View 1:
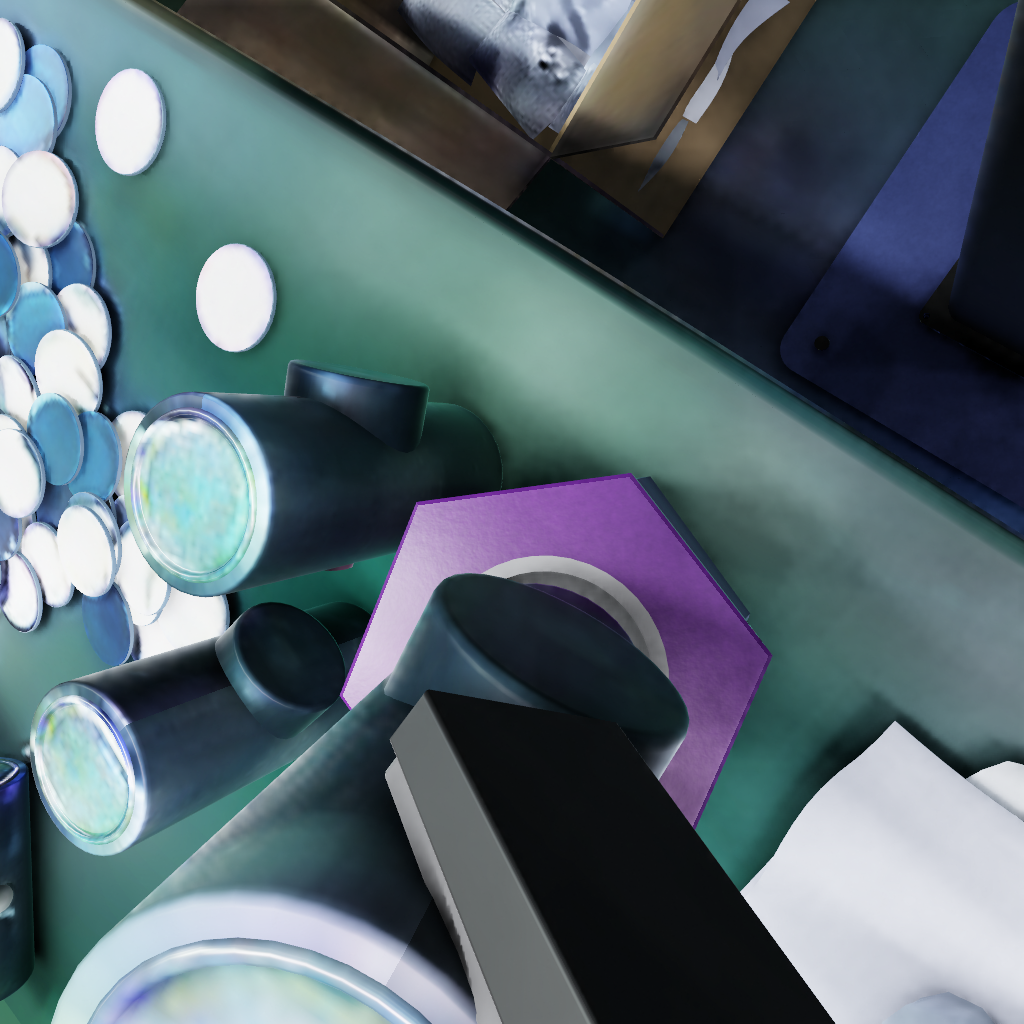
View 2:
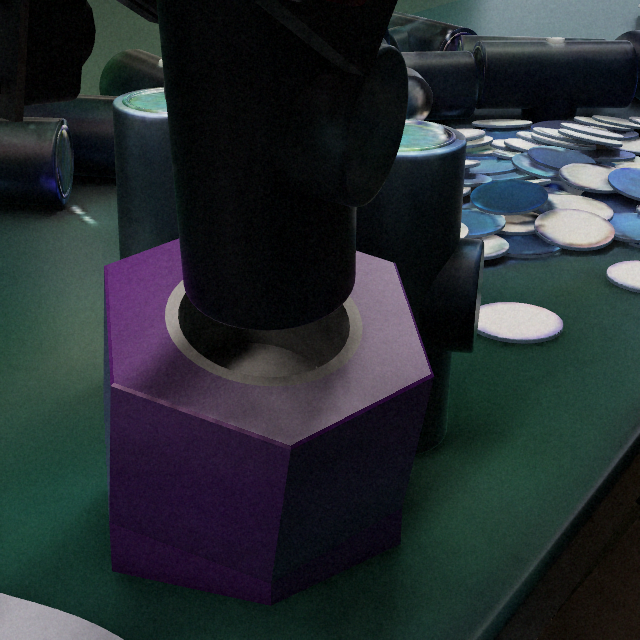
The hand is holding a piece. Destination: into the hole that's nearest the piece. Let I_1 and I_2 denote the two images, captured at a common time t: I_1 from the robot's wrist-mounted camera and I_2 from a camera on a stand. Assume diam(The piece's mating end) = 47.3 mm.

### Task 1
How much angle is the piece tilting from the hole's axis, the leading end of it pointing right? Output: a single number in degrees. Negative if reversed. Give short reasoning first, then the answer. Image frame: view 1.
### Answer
Leading end at [537, 689]
50 mm back along its center line: [475, 805]
If it were straight, that would be at [489, 766]
The difference has a component of 14.1 px left
At about 6.41 px/mm, that's 14.1 / 6.41 = 2.2 mm
Its rear end leans asin(2.2 / 50) = 3° that way, so its leading end points right
=> +3
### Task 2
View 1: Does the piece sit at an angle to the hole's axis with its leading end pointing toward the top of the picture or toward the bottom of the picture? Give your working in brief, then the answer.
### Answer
Leading end at [537, 689]
50 mm back along its center line: [475, 805]
If it were straight, that would be at [489, 766]
The difference has a component of 40.2 px toward the bottom of the picture
At about 6.5 px/mm, that's 40.2 / 6.5 = 6.2 mm
Its rear end leans asin(6.2 / 50) = 7° that way, so its leading end points toward the top of the picture
=> up
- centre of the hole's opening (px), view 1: [545, 677]
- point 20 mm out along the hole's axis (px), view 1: [532, 698]
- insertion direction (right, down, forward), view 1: [0.18, -0.02, 0.98]
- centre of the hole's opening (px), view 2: [264, 318]
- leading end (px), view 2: [269, 281]
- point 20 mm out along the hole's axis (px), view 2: [271, 262]
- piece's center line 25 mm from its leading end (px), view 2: [266, 204]
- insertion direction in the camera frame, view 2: [-0.12, 0.76, 0.64]
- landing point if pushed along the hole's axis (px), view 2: [265, 318]
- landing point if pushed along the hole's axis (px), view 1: [545, 675]
